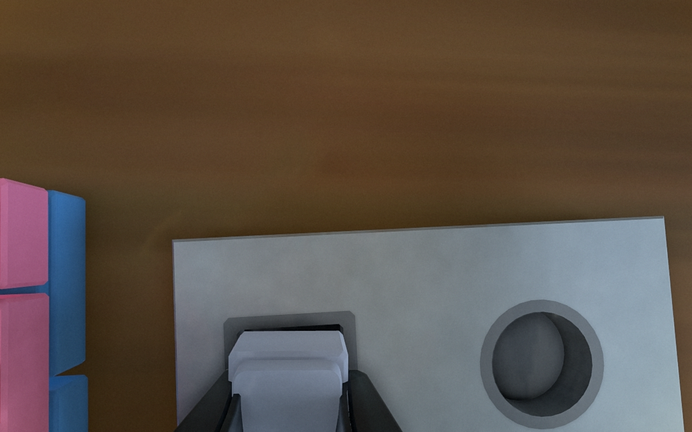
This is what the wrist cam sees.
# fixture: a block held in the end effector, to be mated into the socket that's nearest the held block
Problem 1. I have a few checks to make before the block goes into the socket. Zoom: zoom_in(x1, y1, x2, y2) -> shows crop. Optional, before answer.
zoom_in(200, 222, 410, 432)
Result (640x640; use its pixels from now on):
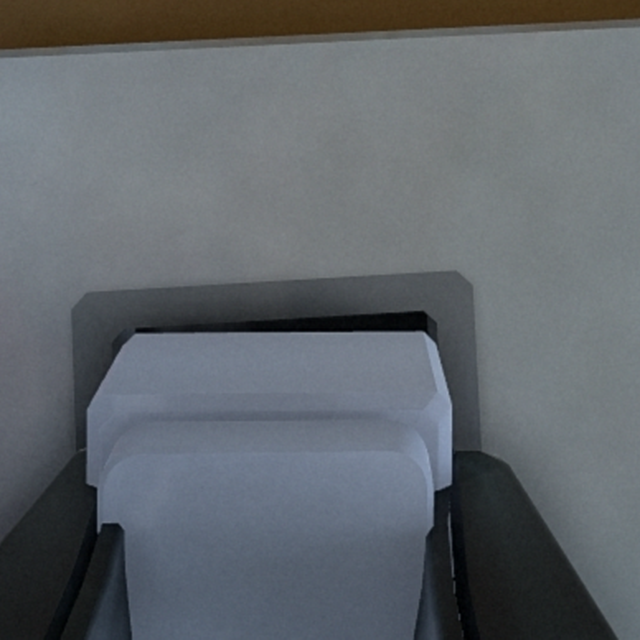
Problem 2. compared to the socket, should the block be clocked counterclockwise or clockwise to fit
counterclockwise
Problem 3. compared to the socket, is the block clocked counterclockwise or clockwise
clockwise
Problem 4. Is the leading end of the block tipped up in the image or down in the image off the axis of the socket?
Up
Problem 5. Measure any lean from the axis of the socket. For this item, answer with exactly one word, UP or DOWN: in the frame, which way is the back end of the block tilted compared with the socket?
DOWN
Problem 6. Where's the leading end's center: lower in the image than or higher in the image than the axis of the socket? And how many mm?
0 mm
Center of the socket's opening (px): x=282, y=484
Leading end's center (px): x=279, y=486
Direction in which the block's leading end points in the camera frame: [-0.07, -0.01, 1.00]
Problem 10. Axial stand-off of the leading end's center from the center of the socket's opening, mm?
Hard to tell from nearly end-on: roughly 0 to 11 mm. A side view would help.
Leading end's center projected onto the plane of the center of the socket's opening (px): x=280, y=479
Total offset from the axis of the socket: 0 mm
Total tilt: 4.8°
